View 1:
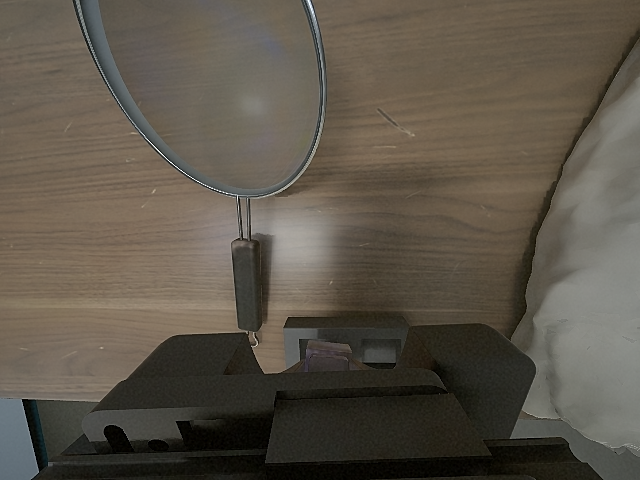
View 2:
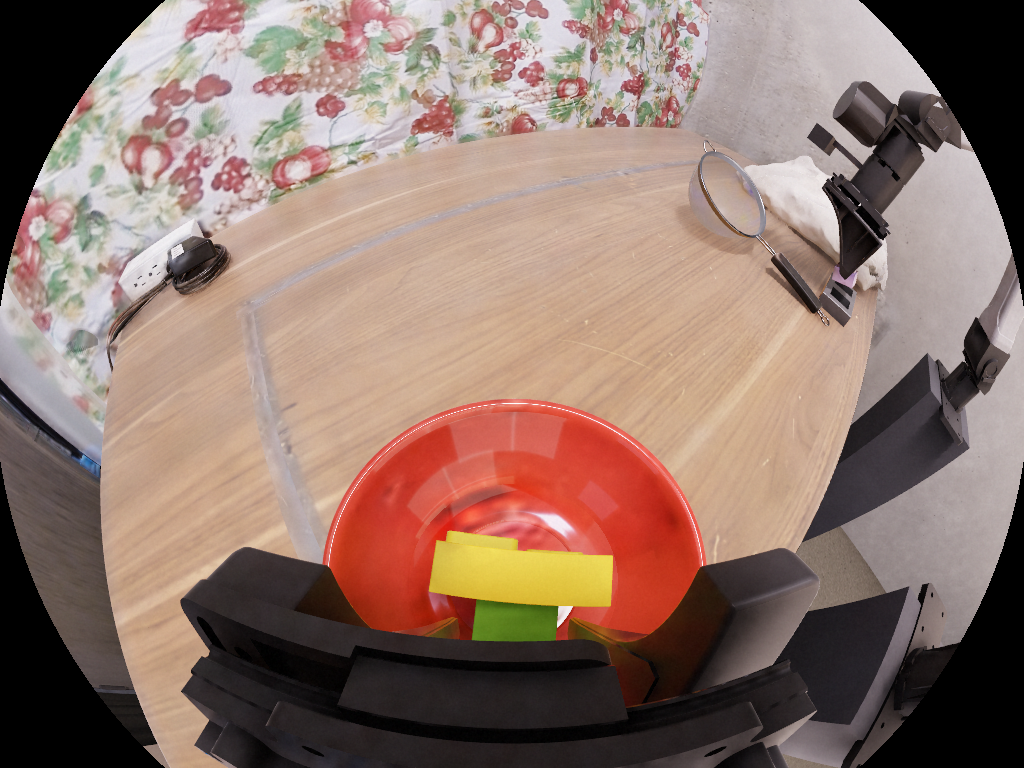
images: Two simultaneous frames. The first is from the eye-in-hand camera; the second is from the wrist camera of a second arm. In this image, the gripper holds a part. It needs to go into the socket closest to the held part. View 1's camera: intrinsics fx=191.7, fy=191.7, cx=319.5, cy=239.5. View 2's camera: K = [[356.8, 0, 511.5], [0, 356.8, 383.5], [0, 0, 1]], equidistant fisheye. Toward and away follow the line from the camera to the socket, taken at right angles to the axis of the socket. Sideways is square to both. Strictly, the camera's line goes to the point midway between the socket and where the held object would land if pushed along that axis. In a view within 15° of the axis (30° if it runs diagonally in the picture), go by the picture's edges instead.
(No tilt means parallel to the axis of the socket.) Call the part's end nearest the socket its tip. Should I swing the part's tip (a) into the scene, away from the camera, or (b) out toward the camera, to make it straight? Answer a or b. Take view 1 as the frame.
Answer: b
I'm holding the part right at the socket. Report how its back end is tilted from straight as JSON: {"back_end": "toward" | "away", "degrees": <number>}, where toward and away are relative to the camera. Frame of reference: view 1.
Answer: {"back_end": "toward", "degrees": 19.6}
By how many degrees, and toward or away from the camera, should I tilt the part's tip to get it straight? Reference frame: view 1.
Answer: 19.6 degrees, toward the camera.
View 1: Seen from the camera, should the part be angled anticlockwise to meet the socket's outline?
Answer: Yes
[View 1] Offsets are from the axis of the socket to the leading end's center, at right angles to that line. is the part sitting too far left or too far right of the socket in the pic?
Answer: too far right
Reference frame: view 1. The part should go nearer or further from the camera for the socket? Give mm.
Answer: Further, 9 mm.
